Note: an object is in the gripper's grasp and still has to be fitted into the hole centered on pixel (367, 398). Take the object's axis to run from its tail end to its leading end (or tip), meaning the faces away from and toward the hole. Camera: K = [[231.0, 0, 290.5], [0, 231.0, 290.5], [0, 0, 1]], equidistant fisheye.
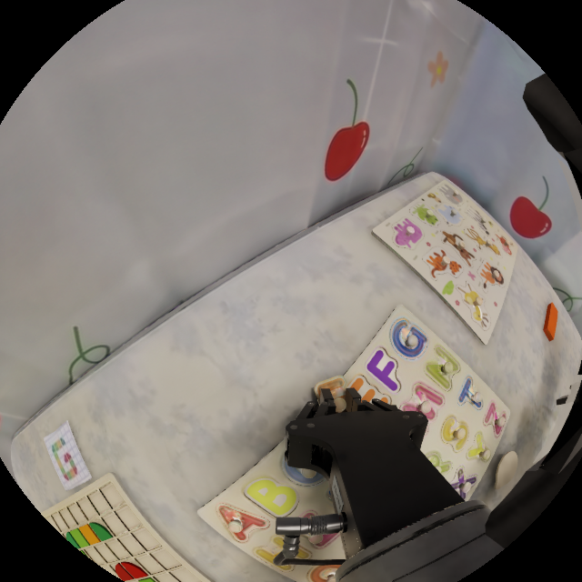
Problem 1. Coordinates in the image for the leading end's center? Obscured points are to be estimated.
(337, 402)
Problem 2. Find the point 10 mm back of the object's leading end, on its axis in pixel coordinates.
(339, 401)
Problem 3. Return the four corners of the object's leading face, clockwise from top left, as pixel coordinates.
(311, 385), (342, 373), (362, 418), (330, 432)
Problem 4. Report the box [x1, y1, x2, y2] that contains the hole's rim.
[338, 371, 394, 426]
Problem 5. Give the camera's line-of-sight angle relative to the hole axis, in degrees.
21
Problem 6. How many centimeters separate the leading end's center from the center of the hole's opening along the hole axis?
Hard to tell at this size: roughly 0.20 to 2.50 cm. A closer look would settle it.
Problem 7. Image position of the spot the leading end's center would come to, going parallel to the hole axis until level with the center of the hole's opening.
(335, 402)
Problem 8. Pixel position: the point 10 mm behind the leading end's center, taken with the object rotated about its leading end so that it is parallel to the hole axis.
(340, 402)
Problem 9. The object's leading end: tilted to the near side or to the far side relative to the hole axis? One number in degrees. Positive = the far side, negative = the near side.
+1
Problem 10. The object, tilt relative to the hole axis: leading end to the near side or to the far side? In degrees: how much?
1° to the far side
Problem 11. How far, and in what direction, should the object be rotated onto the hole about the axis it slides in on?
30 degrees counterclockwise
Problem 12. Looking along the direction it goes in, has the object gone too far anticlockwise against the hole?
No
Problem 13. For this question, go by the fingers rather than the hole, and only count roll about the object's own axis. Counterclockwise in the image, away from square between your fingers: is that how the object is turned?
Yes
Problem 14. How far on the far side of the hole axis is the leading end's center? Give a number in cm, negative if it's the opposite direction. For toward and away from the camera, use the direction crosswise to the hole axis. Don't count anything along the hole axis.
-3.11
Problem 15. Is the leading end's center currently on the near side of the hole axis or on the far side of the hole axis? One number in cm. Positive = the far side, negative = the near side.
-3.11
